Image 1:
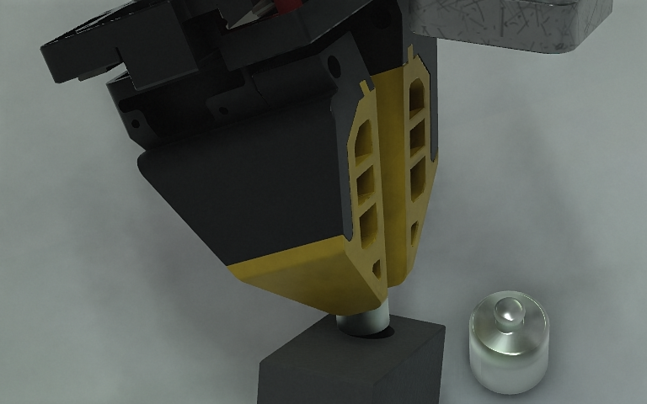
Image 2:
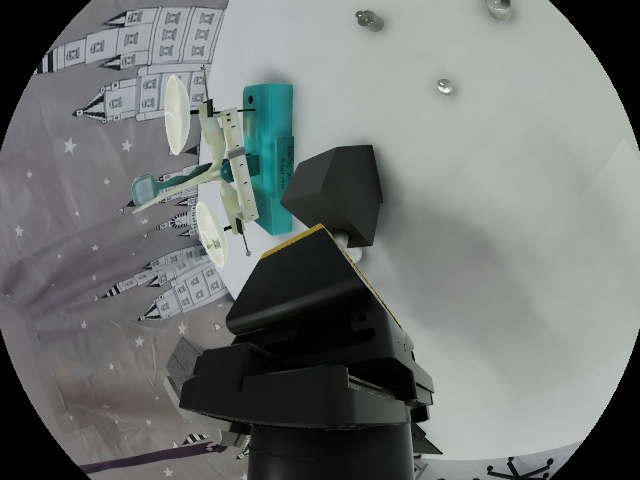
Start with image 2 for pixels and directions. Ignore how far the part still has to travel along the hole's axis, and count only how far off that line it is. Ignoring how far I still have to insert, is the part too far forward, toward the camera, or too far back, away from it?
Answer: It's too far forward.
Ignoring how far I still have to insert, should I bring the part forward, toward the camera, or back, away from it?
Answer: I should bring it back.
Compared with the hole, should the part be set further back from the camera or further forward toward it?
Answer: Further back
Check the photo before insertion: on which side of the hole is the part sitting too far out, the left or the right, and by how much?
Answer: The left, 1.8 mm
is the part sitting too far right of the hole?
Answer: no
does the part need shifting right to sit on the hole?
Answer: yes
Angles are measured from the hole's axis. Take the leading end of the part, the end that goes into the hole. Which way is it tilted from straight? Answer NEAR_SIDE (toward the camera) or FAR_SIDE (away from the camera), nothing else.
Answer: FAR_SIDE
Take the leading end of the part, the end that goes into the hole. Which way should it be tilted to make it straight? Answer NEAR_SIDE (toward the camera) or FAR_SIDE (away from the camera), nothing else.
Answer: NEAR_SIDE
